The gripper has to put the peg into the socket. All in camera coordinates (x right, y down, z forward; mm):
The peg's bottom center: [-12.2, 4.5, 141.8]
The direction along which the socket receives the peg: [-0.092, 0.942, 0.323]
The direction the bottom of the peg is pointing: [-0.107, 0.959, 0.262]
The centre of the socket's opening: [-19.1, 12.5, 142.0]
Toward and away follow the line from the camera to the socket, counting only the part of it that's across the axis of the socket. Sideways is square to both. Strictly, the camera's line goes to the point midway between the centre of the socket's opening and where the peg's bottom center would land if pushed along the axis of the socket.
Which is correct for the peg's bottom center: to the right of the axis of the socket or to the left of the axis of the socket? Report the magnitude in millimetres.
Right, 6.4 mm
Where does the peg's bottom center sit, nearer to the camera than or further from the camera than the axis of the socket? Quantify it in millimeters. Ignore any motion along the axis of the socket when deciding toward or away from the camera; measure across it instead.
Further, 1.8 mm
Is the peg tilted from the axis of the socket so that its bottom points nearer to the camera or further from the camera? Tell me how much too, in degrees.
Nearer, 4°
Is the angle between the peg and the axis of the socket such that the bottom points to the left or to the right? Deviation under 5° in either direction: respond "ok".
ok
